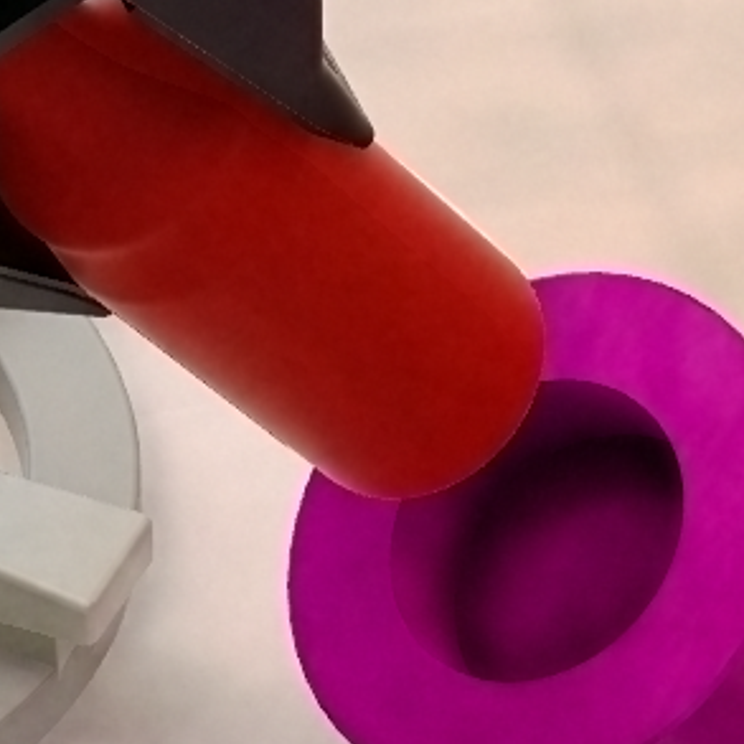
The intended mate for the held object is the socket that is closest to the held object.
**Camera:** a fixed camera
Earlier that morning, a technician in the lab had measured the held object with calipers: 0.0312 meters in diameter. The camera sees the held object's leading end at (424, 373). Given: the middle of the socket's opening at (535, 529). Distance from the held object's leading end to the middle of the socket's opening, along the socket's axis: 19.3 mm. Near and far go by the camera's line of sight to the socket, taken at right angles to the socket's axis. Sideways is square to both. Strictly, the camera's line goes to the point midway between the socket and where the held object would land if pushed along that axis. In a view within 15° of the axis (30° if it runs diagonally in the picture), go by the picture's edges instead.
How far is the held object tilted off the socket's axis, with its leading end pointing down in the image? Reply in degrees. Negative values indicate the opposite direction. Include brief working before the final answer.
Leading end at (424, 373)
50 mm back along its center line: (200, 188)
If it were straight, that would be at (204, 183)
The difference has a component of 6.0 px down in the image
At about 9.7 px/mm, that's 6.0 / 9.7 = 0.6 mm
Its rear end leans asin(0.6 / 50) = 1° that way, so its leading end points up in the image
Answer: -1

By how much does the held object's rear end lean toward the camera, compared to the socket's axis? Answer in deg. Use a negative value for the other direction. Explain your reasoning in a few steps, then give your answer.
If it were straight, the held object would be seen about 37° from end-on
It's seen about 37° from end-on
Its rear end leans 37 - 37 = 0°
Answer: 0

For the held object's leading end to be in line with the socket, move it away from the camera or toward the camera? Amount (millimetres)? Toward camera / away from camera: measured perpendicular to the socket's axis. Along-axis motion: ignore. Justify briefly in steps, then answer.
Leading end at (424, 373), socket at (535, 529)
Gap along the axis ≈ 19.3 mm
Pushed straight in, it lands at (502, 439)
Its miss has a component of 82.4 px away from the camera
Scale that way ≈ 7.28 px/mm
Offset = 82.4 / 7.28 = 11.3 mm
Answer: toward, 11.3 mm

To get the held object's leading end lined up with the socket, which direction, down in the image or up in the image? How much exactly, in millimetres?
down, 5.3 mm
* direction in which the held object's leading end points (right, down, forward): [0.44, 0.37, 0.82]
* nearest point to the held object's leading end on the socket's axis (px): (457, 463)
